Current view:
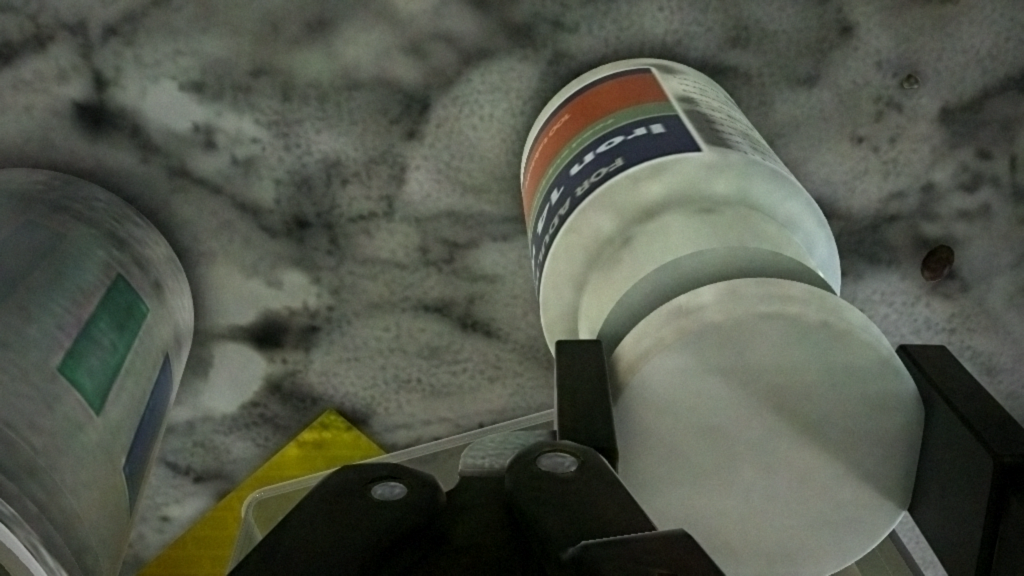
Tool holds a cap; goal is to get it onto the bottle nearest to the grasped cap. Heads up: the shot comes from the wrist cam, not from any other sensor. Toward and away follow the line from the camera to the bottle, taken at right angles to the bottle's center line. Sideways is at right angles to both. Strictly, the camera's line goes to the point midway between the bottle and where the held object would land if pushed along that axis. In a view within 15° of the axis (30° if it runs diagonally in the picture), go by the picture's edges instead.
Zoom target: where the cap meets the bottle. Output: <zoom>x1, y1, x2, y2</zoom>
<zoom>510, 80, 1000, 570</zoom>
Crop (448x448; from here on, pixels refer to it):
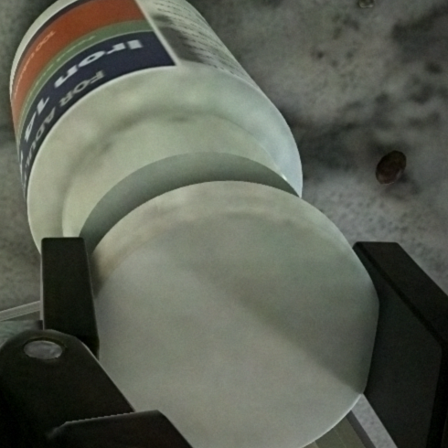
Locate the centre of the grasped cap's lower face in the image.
[217, 312]
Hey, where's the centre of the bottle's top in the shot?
[193, 264]
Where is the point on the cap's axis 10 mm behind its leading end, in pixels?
[227, 344]
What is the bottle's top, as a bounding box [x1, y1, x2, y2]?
[72, 151, 315, 365]
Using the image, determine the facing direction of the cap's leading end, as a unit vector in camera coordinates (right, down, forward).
[0.03, -0.39, 0.92]
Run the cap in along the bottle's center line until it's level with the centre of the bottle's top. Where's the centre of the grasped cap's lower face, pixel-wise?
[207, 289]
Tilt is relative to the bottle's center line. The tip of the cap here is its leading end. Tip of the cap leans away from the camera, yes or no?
Yes
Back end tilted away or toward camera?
toward
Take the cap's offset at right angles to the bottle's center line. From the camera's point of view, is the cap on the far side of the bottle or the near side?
The far side
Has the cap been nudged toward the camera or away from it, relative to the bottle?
Away from it
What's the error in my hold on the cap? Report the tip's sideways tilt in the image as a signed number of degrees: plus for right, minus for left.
3°
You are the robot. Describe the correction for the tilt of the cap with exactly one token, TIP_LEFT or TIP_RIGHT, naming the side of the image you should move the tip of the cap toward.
TIP_LEFT
